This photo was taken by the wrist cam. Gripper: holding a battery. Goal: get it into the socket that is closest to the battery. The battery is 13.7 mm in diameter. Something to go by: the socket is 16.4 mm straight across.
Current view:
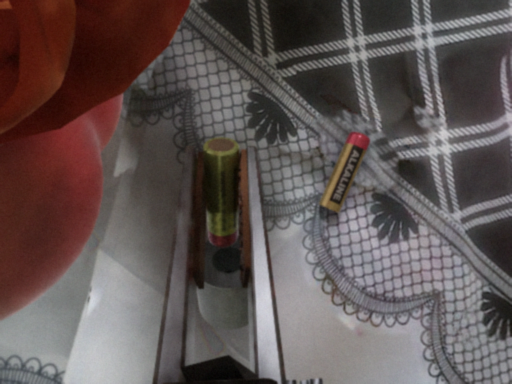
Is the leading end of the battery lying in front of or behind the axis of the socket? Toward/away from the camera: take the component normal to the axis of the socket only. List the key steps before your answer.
Leading end at (223, 240), socket at (228, 259)
Gap along the axis ≈ 14.7 mm
Pushed straight in, it lands at (224, 261)
Its miss has a component of 1.6 px toward the viewer
Scale that way ≈ 1.56 px/mm
Offset = 1.6 / 1.56 = 1.0 mm
Answer: In front

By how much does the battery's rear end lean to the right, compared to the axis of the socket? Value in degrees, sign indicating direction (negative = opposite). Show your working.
Leading end at (223, 240)
50 mm back along its center line: (221, 145)
If it were straight, that would be at (218, 146)
The difference has a component of 3.3 px to the right
At about 2.66 px/mm, that's 3.3 / 2.66 = 1.2 mm
Its rear end leans asin(1.2 / 50) = 1° that way, so its leading end points to the left
Answer: +1

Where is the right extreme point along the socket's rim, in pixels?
(245, 258)

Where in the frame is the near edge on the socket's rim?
(229, 272)

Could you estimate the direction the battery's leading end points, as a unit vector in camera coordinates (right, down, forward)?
[-0.04, 0.80, 0.59]
